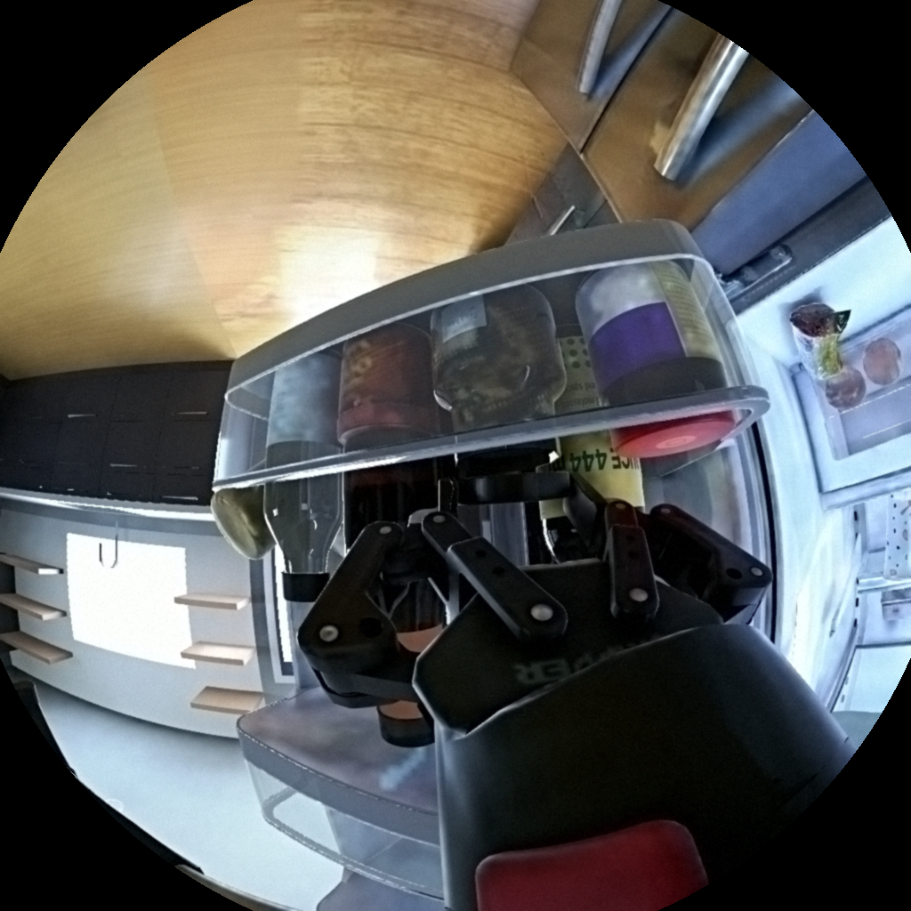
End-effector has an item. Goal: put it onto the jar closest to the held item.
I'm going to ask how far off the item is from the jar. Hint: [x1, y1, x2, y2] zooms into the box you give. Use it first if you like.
[440, 360, 650, 570]
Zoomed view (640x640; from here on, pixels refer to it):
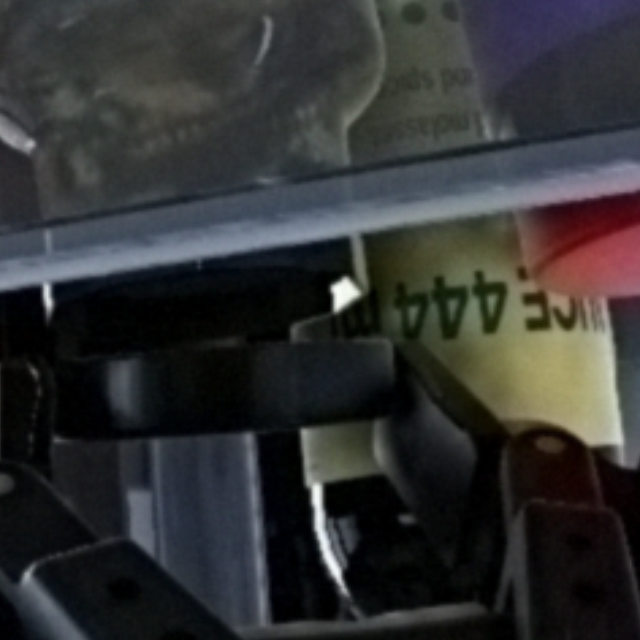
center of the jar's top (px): (207, 311)
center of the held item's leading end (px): (210, 355)
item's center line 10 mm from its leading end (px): (214, 417)
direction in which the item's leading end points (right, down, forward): [-0.06, -0.99, 0.11]
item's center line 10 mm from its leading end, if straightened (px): (215, 416)
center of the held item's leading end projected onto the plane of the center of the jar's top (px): (207, 314)
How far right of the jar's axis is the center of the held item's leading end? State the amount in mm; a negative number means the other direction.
0
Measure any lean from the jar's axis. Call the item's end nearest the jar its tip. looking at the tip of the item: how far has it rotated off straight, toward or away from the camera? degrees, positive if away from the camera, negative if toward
-7.6°
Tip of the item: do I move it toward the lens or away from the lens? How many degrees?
Away from the lens, 7.6°
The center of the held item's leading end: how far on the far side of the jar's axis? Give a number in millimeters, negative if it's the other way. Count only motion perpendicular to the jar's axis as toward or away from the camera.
+2
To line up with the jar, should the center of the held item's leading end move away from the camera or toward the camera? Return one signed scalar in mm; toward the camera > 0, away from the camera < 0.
+2
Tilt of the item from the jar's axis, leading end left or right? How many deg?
0.8 degrees right
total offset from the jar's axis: 2 mm
